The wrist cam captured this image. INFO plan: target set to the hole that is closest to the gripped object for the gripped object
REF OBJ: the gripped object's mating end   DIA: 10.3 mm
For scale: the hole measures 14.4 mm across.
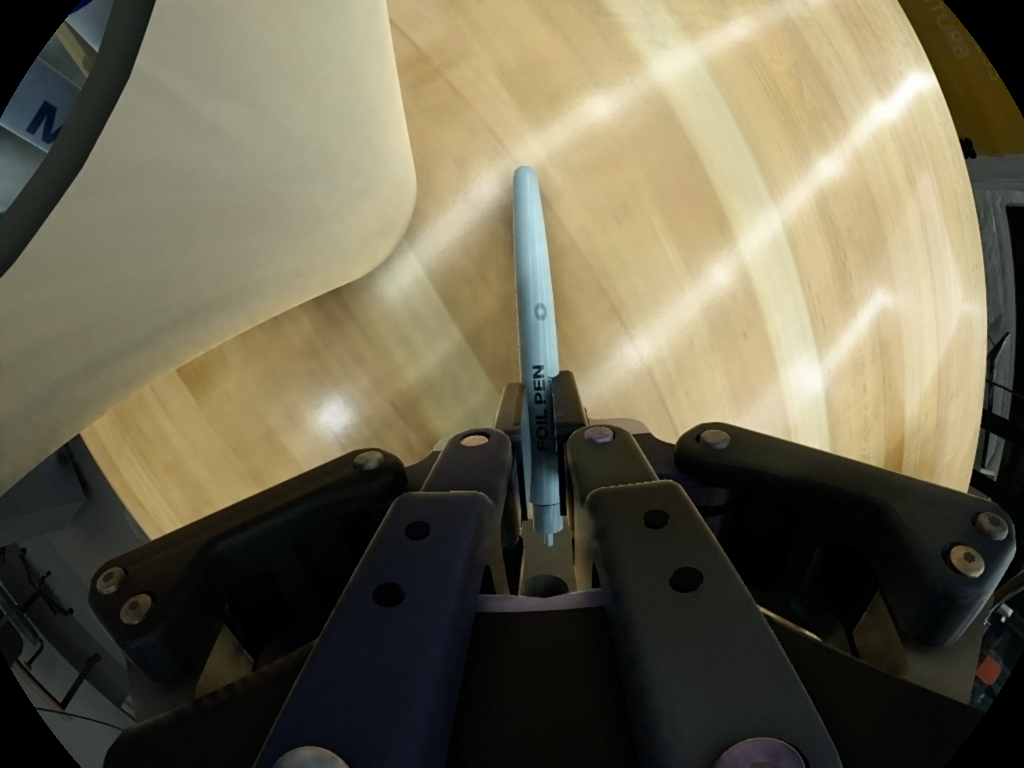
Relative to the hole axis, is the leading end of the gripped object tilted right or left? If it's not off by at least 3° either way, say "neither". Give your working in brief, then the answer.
Leading end at (548,546)
50 mm back along its center line: (539,372)
If it were straight, that would be at (558,378)
The difference has a component of 20.7 px left
At about 3.94 px/mm, that's 20.7 / 3.94 = 5.3 mm
Its back end leans asin(5.3 / 50) = 6° that way, so its leading end points right
Answer: right
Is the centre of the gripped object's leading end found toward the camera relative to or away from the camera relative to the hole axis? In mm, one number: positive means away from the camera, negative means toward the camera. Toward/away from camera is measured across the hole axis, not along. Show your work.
Leading end at (548,546), hole at (545,589)
Gap along the axis ≈ 16.1 mm
Pushed straight in, it lands at (545,585)
Its miss has a component of 4.4 px away from the camera
Scale that way ≈ 2.21 px/mm
Offset = 4.4 / 2.21 = 2.0 mm
Answer: 2.0
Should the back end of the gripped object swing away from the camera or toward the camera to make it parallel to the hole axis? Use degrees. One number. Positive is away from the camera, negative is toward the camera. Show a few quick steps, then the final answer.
If it were straight, the gripped object would be seen about 51° from end-on
It's seen about 66° from end-on
Its back end leans 66 - 51 = 15° away from the camera, so its leading end points toward the camera
Answer: -15
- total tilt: 16°
